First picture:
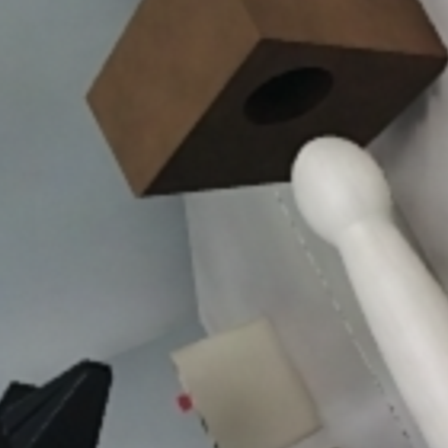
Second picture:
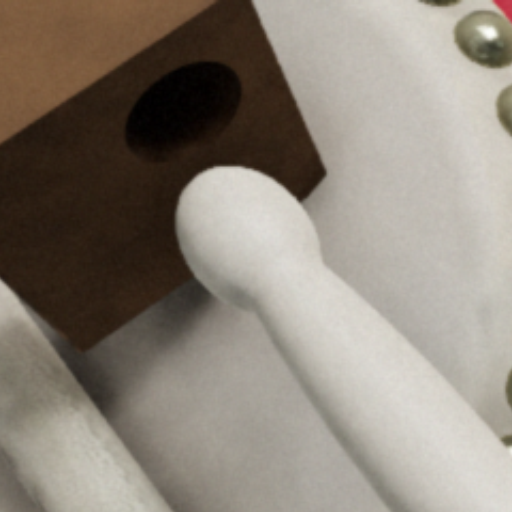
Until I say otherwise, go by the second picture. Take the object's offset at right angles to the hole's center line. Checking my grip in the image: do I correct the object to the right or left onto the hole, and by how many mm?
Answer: Right, 3.6 mm
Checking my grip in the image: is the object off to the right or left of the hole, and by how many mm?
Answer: Left, 3.6 mm
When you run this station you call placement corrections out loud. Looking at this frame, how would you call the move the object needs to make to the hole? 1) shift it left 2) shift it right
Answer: 2
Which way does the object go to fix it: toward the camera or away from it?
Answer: Toward the camera, 3.4 mm.
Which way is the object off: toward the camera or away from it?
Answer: Away from the camera, 3.4 mm.
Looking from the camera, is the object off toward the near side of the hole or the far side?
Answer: Far side
